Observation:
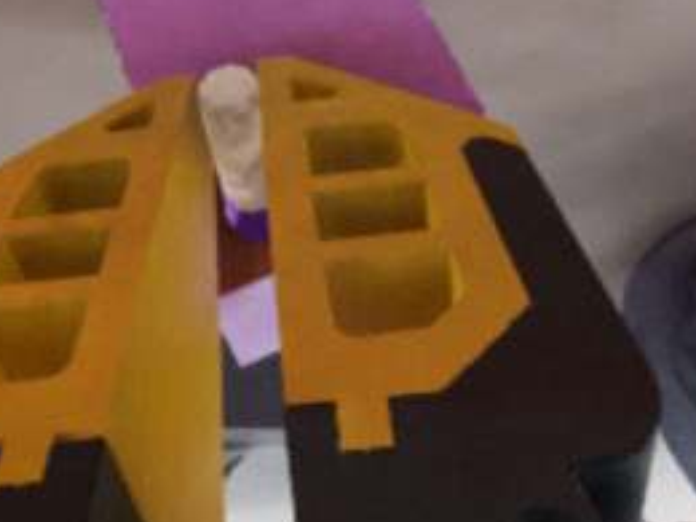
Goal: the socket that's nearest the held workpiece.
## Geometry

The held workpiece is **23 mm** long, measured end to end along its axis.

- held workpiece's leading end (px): (253, 190)
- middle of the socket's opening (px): (267, 197)
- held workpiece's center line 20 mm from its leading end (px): (231, 100)
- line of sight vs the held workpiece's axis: 33°
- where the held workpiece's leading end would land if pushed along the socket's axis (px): (254, 196)
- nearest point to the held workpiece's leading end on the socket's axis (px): (266, 191)

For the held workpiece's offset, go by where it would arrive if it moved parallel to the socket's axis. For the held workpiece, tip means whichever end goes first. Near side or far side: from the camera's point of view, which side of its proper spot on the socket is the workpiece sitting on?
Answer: Far side

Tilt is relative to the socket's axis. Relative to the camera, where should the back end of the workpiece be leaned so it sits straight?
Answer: Toward the camera

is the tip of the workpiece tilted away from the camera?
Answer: no
